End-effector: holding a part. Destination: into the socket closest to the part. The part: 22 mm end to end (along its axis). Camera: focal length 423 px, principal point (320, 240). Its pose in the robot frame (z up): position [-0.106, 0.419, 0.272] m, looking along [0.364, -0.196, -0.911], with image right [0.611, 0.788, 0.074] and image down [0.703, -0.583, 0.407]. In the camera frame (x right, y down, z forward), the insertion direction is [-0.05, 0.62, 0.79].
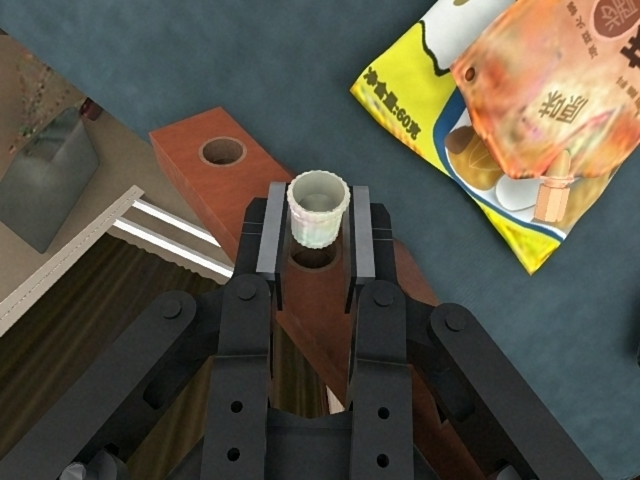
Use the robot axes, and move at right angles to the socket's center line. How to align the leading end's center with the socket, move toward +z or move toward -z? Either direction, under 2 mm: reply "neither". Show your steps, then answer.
Move to the right ≈ -0.4 mm, along [0.65, 0.75, 0.08]
Move further from the camera ≈ 1.7 mm, along [-0.31, 0.36, -0.88]
z: -0.4 × 0.08 + 1.7 × -0.88 = -1.5 mm
Answer: neither
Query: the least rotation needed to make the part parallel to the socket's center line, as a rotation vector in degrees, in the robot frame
[-2, -2, -1]
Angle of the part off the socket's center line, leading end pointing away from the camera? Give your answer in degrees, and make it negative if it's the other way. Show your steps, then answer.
If it were straight, the part would be seen about 39° from end-on
It's seen about 36° from end-on
Its rear end leans 39 - 36 = 3° nearer to the camera, so its leading end points further from the camera
Answer: 3
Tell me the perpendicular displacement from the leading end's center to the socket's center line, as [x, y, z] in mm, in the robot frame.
[-0.7, 0.3, -1.5]
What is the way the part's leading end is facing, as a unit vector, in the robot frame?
[0.68, -0.52, -0.52]
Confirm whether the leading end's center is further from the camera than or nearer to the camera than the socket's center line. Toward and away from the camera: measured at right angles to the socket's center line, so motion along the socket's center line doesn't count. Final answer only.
nearer
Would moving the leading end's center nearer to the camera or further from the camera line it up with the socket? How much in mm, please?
further, 1.7 mm
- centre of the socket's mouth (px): (312, 249)
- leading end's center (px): (314, 232)
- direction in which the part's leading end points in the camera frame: [-0.04, 0.57, 0.82]
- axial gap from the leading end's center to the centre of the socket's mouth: 12.5 mm
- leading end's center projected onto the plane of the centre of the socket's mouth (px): (313, 252)
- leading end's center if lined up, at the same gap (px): (313, 228)
